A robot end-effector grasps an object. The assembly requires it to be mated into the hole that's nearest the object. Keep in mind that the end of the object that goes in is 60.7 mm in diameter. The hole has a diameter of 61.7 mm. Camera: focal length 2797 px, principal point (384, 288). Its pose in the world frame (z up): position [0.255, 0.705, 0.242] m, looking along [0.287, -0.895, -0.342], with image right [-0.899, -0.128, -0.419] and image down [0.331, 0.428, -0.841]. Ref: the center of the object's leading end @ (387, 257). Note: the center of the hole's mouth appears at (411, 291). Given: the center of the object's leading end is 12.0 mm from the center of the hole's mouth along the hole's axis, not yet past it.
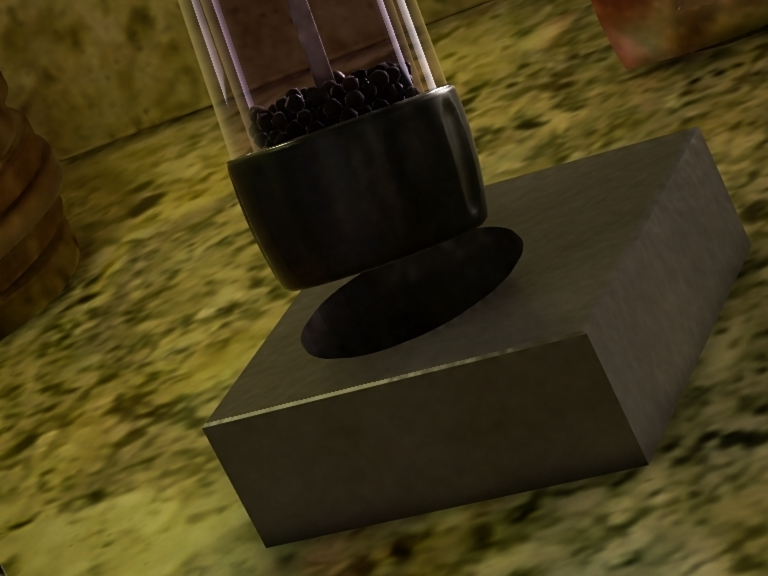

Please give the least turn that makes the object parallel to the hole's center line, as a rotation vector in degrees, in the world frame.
[-17, 2, 0]

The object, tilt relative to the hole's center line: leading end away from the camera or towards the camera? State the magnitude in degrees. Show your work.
If it were straight, the object would be seen about 71° from end-on
It's seen about 86° from end-on
Its top leans 86 - 71 = 15° away from the camera, so its leading end points towards the camera
=> towards, 15 degrees

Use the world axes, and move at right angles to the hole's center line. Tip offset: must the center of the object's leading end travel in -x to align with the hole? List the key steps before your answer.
Move right ≈ 1.7 mm, along [-0.95, -0.30, 0.00]
Move away from the camera ≈ 3.1 mm, along [0.30, -0.95, 0.00]
x: 1.7 × -0.95 + 3.1 × 0.3 = -0.7 mm
=> yes

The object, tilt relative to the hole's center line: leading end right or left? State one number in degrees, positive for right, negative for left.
-7

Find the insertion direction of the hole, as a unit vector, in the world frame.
[0.00, 0.00, -1.00]

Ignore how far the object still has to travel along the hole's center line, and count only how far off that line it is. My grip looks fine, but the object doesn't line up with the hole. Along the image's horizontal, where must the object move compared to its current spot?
To the right of it.

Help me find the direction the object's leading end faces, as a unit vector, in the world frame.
[0.03, 0.29, -0.96]

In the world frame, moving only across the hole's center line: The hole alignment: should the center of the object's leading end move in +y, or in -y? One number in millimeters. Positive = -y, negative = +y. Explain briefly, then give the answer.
Move right ≈ 1.7 mm, along [-0.95, -0.30, 0.00]
Move away from the camera ≈ 3.1 mm, along [0.30, -0.95, 0.00]
y: 1.7 × -0.3 + 3.1 × -0.95 = -3.5 mm
=> +3.5

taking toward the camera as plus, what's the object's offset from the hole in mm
+3.1 mm

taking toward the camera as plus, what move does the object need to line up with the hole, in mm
-3.1 mm
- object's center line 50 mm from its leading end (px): (320, 68)
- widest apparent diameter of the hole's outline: 244 px
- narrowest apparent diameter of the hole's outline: 84 px
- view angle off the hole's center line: 70 degrees
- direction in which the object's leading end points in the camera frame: [0.33, 0.94, 0.07]
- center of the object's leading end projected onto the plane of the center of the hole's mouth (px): (407, 298)
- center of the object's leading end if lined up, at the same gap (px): (391, 251)
